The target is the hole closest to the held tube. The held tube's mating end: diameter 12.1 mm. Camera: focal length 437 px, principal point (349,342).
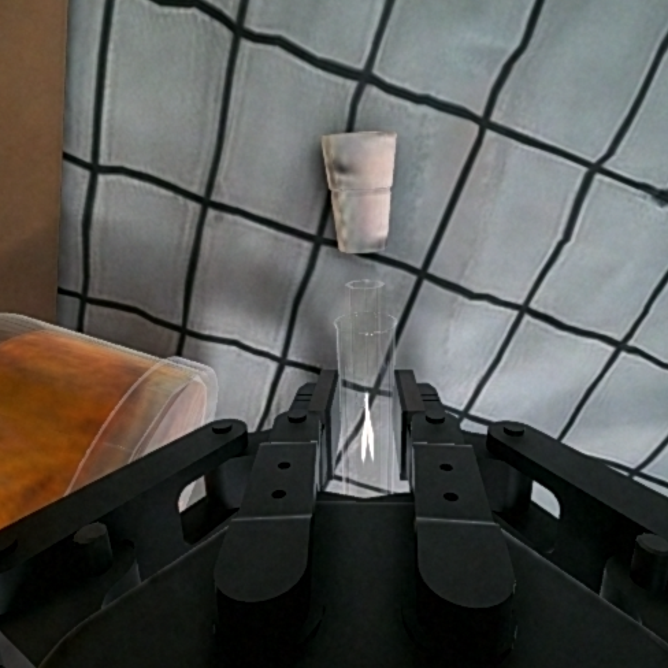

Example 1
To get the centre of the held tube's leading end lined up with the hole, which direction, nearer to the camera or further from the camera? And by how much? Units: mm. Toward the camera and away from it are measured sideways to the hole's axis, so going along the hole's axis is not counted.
Unclear from this view: somewhere between 8.0 mm nearer and 2.0 mm further. A closer look or another angle would help.

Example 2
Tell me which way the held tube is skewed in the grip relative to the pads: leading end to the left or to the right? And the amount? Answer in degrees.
0.7° left

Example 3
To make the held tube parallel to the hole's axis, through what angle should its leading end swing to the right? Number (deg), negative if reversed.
-1.2

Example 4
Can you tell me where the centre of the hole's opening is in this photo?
(362,248)

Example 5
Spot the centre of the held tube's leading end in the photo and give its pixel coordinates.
(364,284)

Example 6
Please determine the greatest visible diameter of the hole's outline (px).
43

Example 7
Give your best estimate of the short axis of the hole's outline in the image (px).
8

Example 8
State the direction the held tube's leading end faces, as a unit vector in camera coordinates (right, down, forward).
[-0.03, -0.93, -0.36]

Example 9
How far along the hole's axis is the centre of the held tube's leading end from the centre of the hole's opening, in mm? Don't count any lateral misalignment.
11.3 mm

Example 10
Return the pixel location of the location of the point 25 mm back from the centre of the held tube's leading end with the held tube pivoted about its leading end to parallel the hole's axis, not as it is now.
(367,355)

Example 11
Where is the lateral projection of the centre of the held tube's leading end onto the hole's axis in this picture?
(364,284)

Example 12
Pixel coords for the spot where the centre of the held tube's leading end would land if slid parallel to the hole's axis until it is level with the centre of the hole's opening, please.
(363,248)

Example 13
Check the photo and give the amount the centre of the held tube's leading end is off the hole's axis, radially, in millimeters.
0.2
